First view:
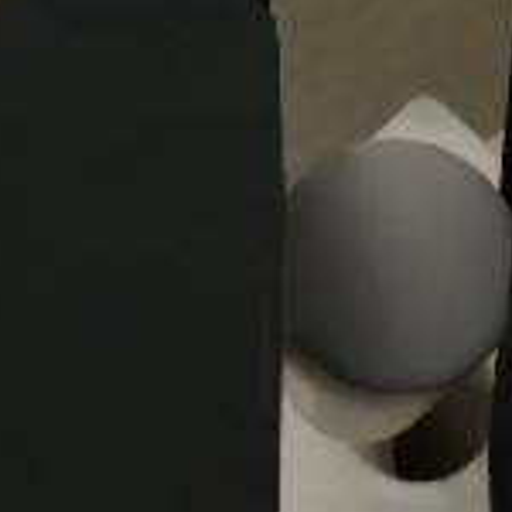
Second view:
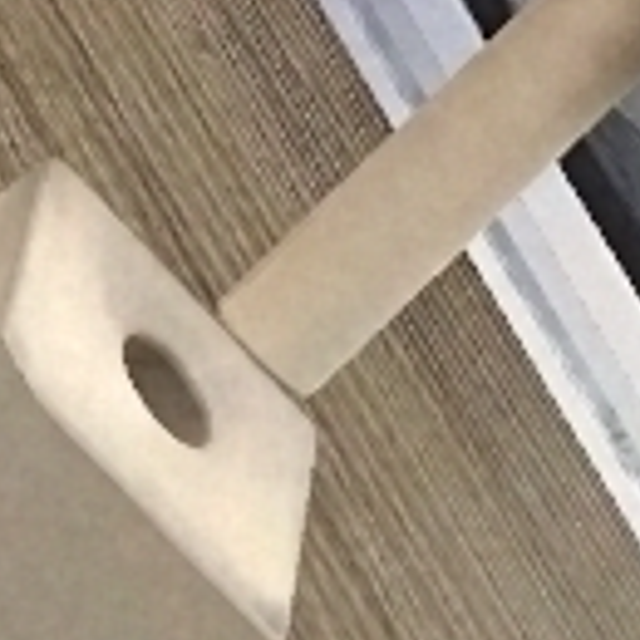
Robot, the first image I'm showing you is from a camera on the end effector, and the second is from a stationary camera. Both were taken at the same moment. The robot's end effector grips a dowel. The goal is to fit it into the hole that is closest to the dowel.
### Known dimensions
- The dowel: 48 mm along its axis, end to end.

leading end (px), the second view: (260, 352)
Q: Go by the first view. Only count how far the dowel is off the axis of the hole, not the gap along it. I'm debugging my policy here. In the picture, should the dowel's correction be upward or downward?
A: Downward
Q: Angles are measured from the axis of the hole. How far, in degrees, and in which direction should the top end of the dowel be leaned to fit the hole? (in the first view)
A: 12° to the left
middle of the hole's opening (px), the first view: (417, 403)
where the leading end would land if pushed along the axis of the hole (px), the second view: (176, 413)
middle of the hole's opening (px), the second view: (170, 388)
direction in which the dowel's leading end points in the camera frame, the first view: [0.08, 0.26, 0.96]
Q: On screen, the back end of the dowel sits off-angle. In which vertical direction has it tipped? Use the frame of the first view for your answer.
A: Down
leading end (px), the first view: (358, 362)
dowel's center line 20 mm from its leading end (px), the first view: (369, 331)
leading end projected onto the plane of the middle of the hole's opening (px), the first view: (382, 390)
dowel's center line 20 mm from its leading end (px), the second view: (462, 158)
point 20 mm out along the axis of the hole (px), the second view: (380, 236)
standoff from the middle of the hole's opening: 8.1 mm
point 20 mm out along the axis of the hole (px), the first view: (357, 328)
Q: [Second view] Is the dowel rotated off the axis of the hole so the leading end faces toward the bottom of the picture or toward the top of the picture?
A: down
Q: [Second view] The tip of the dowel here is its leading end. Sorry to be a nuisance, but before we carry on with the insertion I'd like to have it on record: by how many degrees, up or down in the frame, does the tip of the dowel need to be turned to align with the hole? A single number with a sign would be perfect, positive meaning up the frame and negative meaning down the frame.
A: +8°
